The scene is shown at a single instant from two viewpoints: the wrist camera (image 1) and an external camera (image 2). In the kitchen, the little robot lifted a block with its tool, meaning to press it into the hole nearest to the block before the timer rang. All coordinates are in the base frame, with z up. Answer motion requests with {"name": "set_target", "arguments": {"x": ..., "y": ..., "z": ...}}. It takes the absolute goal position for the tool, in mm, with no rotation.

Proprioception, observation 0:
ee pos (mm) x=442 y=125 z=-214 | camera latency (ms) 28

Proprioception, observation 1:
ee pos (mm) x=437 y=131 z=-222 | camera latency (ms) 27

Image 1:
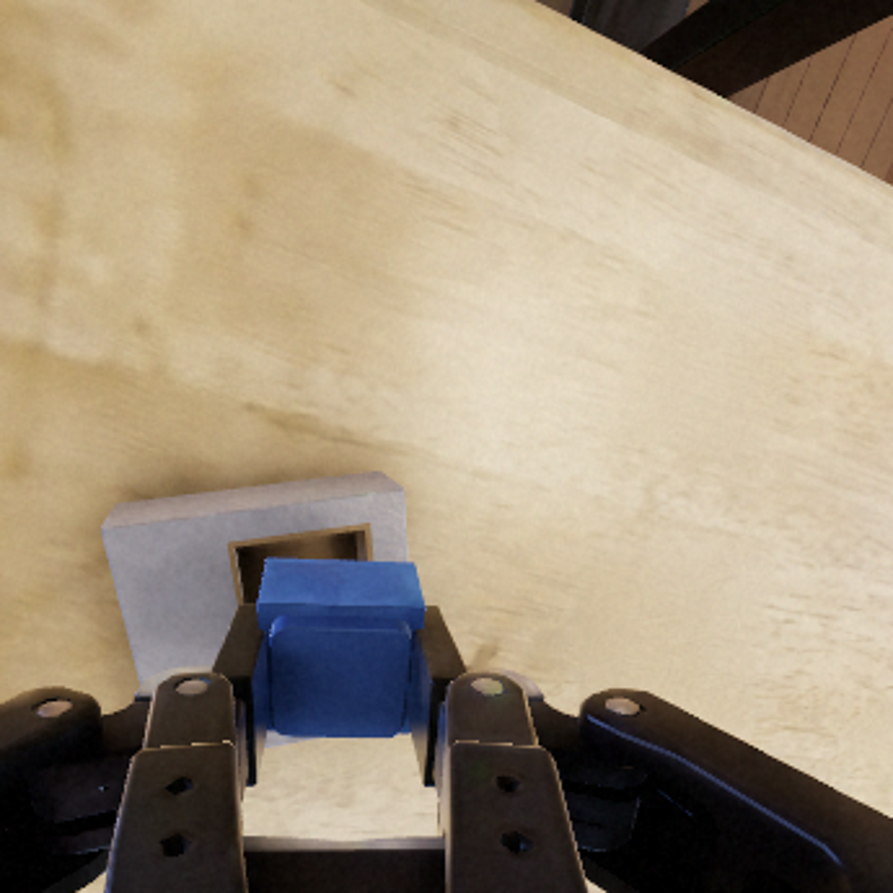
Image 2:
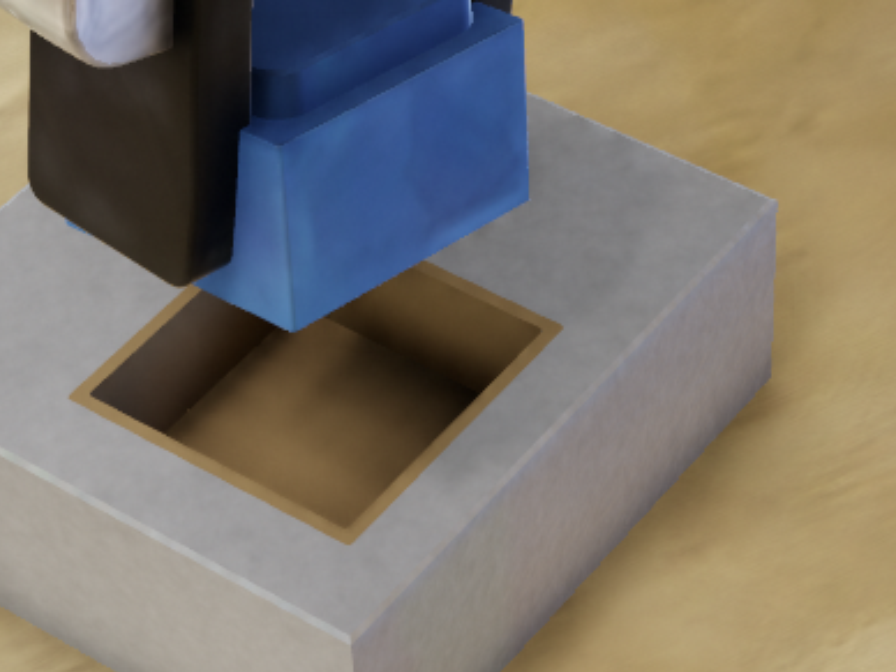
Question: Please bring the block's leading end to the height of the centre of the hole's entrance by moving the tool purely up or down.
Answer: {"name": "set_target", "arguments": {"x": 437, "y": 131, "z": -247}}
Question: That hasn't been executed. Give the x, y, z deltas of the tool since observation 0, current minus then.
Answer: x=-5 y=6 z=-8
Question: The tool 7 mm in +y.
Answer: {"name": "set_target", "arguments": {"x": 437, "y": 138, "z": -222}}
